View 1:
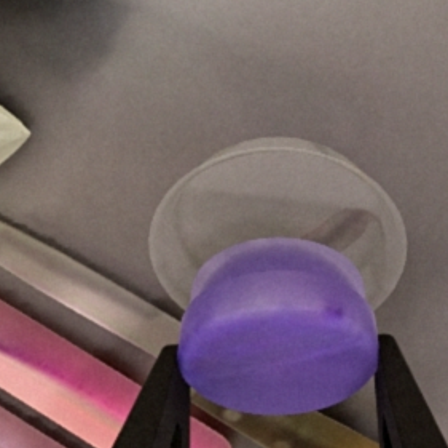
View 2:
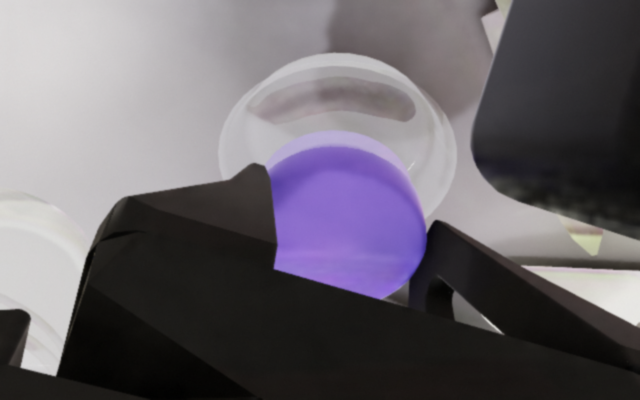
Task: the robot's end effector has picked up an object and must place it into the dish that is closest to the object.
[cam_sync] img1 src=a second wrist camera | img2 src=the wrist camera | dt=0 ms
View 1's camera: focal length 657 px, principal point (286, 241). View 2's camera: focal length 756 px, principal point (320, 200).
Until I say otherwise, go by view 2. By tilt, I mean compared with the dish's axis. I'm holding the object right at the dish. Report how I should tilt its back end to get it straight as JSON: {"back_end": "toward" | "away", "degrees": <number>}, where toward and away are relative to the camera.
{"back_end": "away", "degrees": 6.8}

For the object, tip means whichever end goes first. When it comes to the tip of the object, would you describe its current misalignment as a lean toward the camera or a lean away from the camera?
Away
